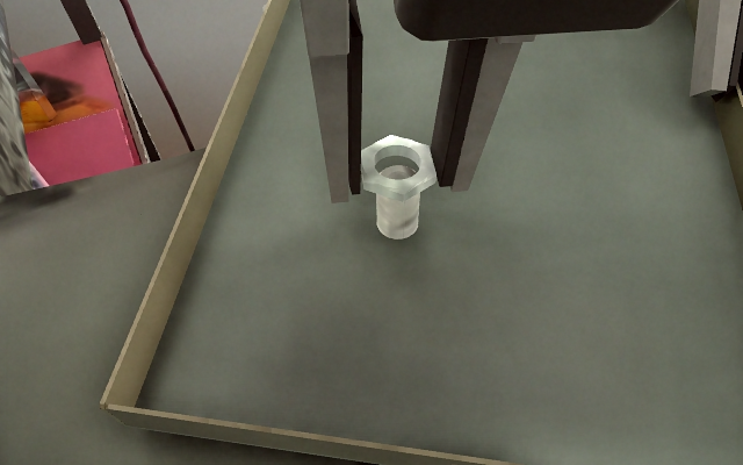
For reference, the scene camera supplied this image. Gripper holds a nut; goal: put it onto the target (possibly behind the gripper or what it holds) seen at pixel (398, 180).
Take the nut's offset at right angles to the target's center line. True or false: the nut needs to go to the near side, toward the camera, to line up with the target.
True
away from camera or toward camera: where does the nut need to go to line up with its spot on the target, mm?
toward camera, 0.9 mm
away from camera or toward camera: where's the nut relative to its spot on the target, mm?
away from camera, 0.9 mm
